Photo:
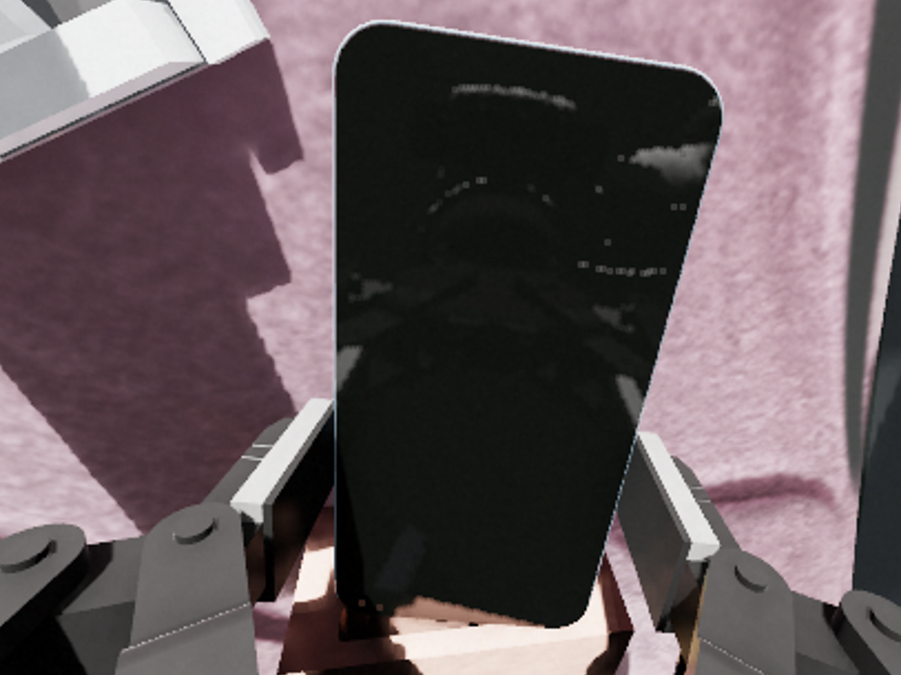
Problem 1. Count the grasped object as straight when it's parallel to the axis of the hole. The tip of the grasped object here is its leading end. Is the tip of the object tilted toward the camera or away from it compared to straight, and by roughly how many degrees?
Toward the camera, 7°

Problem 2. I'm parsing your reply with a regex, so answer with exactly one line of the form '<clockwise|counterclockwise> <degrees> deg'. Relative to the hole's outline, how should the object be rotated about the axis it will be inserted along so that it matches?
counterclockwise 10 deg

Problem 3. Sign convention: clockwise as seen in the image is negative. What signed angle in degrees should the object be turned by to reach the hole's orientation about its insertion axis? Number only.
10

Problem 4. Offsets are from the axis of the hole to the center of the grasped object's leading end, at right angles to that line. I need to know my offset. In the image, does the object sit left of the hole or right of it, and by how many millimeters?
Left of it, 2.4 mm

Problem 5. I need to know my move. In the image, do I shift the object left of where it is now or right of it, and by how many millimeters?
Right of it, 2.4 mm
